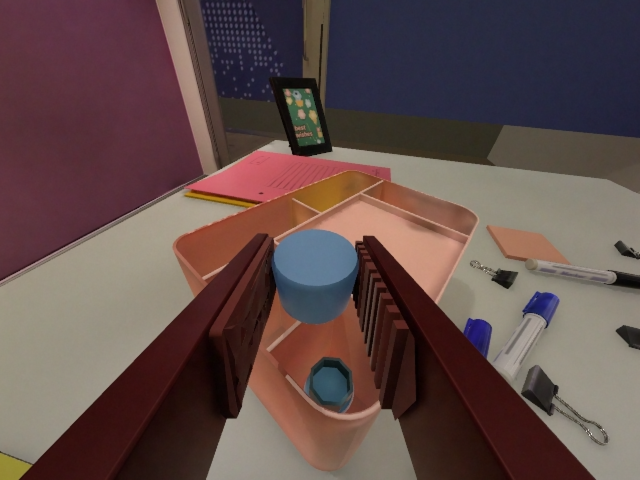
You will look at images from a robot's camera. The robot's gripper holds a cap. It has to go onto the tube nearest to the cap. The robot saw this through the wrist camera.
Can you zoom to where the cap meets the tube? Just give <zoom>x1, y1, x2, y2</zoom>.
<zoom>190, 190, 440, 440</zoom>
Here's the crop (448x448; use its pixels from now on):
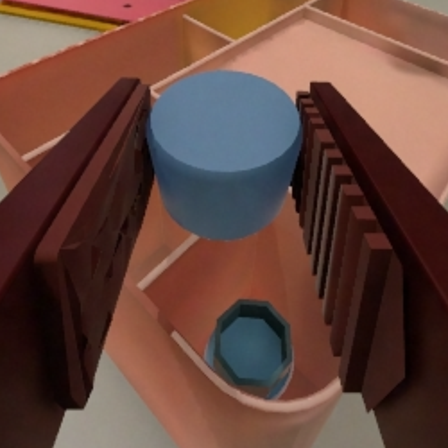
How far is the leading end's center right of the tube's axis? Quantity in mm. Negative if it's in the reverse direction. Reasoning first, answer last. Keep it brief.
Leading end at [223, 187], tube at [253, 339]
Gap along the axis ≈ 43.7 mm
Pushed straight on, it lands at [217, 288]
Its miss has a component of 42.5 px left
Scale that way ≈ 3.78 px/mm
Offset = 42.5 / 3.78 = 11.2 mm
Answer: -11.2
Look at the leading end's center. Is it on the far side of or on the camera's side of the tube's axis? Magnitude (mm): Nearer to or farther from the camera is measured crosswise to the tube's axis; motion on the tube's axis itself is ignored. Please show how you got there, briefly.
Leading end at [223, 187], tube at [253, 339]
Gap along the axis ≈ 43.7 mm
Pushed straight on, it lands at [217, 288]
Its miss has a component of 44.2 px away from the camera
Scale that way ≈ 3.99 px/mm
Offset = 44.2 / 3.99 = 11.1 mm
Answer: far side, 11.1 mm
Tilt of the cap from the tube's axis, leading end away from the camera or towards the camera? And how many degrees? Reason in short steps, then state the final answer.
If it were straight, the cap would be seen about 38° from end-on
It's seen about 37° from end-on
Its top leans 38 - 37 = 1° towards the camera, so its leading end points away from the camera
Answer: away, 1°
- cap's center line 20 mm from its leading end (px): [225, 117]
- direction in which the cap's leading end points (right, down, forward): [-0.03, 0.78, 0.62]
